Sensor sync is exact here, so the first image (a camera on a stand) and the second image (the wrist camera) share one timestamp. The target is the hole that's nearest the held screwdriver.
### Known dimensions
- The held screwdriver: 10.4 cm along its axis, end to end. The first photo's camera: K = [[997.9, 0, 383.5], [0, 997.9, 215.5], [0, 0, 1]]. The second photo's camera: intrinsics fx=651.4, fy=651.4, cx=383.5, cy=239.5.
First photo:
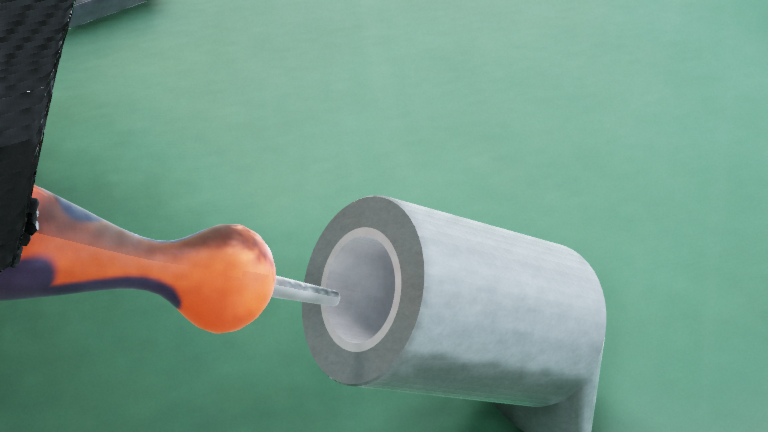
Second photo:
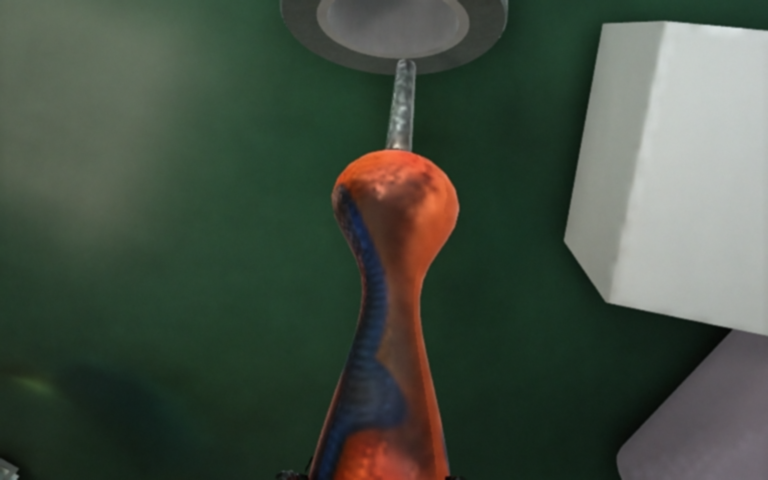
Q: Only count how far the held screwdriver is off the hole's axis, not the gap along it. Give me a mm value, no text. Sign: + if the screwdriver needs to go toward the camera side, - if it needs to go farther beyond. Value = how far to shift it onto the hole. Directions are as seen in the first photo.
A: -1.6
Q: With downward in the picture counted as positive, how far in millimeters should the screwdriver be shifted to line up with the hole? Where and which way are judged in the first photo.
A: -2.7 mm
